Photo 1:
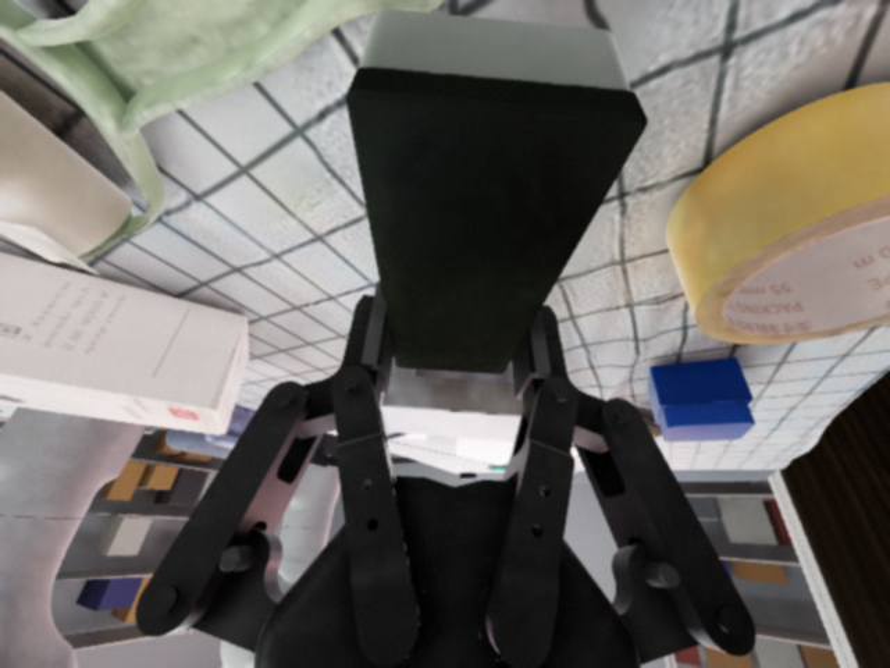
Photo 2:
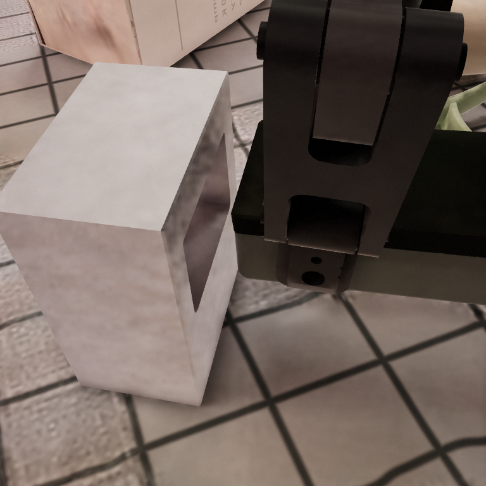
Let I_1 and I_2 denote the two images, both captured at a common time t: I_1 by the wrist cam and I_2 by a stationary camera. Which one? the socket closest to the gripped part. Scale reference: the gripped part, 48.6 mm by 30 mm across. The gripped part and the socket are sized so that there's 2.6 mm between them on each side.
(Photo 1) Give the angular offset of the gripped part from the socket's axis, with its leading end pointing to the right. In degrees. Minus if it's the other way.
0
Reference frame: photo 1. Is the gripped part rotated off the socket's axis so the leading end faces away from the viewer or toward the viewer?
Away
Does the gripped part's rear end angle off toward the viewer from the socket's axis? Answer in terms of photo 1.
Yes
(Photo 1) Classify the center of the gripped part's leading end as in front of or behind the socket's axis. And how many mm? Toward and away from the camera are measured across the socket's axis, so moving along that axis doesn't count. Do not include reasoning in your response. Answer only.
In front, 5.5 mm
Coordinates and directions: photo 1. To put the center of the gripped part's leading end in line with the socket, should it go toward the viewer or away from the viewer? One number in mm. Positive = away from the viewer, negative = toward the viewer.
5.5
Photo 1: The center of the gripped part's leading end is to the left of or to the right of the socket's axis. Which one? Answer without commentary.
Left
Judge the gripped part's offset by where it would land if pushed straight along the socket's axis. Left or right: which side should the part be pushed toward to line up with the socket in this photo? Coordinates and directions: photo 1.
right
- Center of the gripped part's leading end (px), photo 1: (450, 342)
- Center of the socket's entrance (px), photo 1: (468, 346)
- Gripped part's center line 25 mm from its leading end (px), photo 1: (455, 314)
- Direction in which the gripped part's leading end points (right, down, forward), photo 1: [-0.06, 0.47, 0.88]
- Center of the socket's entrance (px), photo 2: (210, 221)
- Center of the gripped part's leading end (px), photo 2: (247, 196)
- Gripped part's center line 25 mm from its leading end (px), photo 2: (321, 202)
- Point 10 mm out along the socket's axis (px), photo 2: (239, 224)
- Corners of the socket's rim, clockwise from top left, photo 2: (224, 130), (230, 204), (195, 316), (182, 244)
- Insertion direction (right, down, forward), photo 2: [-0.98, -0.12, 0.17]
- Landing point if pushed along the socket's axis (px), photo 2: (216, 192)
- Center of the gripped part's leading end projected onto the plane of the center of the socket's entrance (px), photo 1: (449, 352)
